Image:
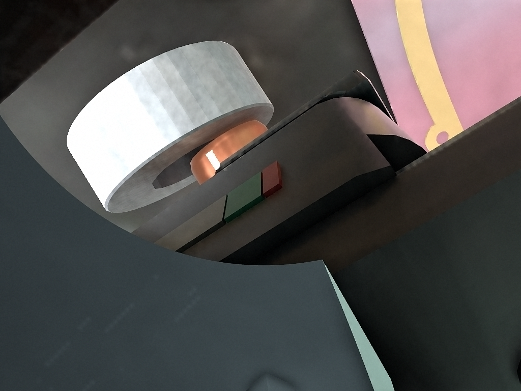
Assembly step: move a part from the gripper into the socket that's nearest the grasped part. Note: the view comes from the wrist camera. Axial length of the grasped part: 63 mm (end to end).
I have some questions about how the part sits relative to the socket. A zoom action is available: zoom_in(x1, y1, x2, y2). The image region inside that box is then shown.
zoom_in(110, 20, 370, 280)
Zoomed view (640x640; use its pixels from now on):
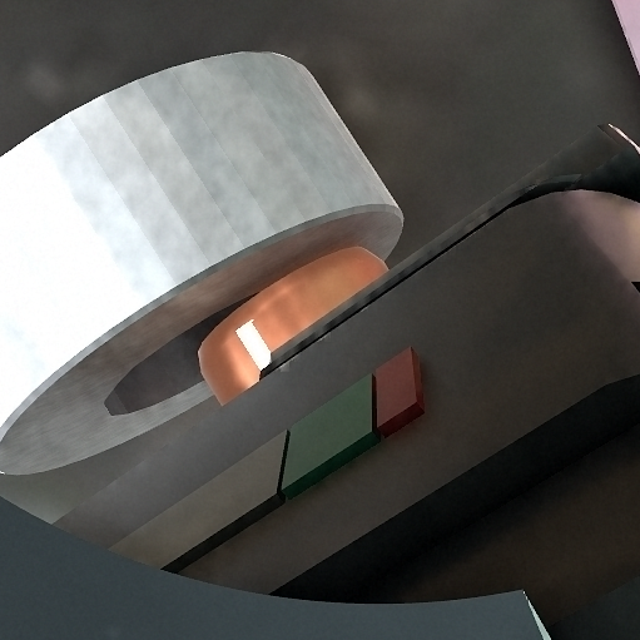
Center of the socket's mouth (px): x=208, y=350
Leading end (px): x=283, y=303
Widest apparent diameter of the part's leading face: 207 px
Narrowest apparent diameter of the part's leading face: 43 px
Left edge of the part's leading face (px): x=194, y=358
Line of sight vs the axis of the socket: 78°
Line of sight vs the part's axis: 78°
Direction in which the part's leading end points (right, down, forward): [-0.54, -0.84, 0.05]
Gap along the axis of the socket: 1.1 mm
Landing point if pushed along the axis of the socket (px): x=278, y=296
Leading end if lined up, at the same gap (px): x=213, y=357

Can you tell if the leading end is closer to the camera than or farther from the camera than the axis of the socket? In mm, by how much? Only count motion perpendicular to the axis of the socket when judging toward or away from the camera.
4.8 mm closer

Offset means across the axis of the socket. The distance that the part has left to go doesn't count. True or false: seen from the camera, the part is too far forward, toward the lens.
True
